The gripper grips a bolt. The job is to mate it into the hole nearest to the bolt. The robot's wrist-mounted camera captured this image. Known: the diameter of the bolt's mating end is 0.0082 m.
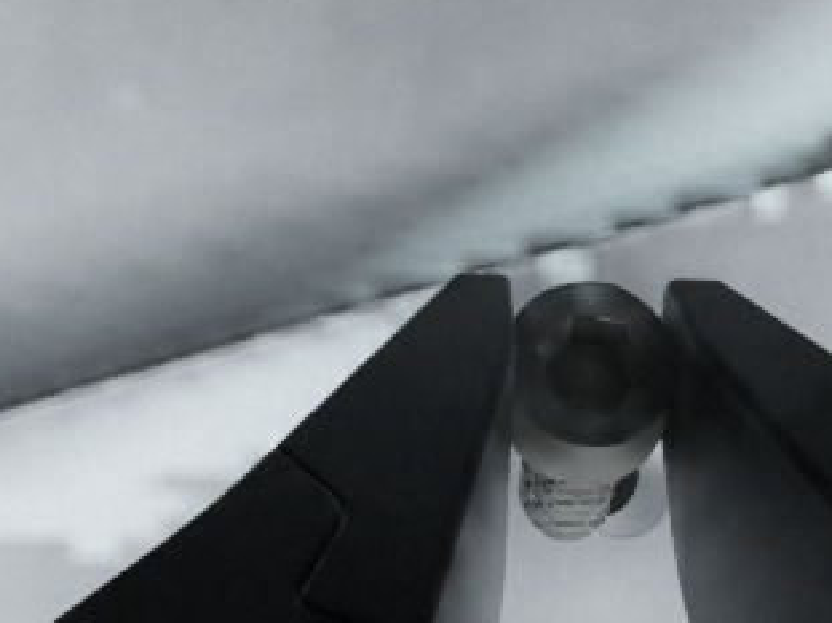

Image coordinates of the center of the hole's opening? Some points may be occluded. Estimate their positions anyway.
(624, 484)
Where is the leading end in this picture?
(564, 492)
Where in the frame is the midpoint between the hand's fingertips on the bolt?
(568, 343)
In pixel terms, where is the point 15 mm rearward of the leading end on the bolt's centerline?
(577, 428)
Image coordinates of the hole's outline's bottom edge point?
(625, 536)
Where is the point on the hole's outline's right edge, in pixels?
(672, 483)
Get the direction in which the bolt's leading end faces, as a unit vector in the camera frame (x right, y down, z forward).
[-0.04, 0.62, 0.78]
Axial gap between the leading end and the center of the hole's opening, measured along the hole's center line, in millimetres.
Hard to tell from nearly end-on: roughly 0 to 13 mm. A look from the side would help.
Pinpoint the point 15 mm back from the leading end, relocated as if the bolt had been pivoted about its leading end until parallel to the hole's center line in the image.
(597, 512)
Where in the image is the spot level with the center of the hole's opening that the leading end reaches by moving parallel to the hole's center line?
(553, 486)
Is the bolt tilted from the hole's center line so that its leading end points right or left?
Right
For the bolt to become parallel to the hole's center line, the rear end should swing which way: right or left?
Right
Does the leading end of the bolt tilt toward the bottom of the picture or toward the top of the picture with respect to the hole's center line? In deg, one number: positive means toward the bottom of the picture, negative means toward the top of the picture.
+24
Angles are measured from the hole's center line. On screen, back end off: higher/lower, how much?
Higher, 24°
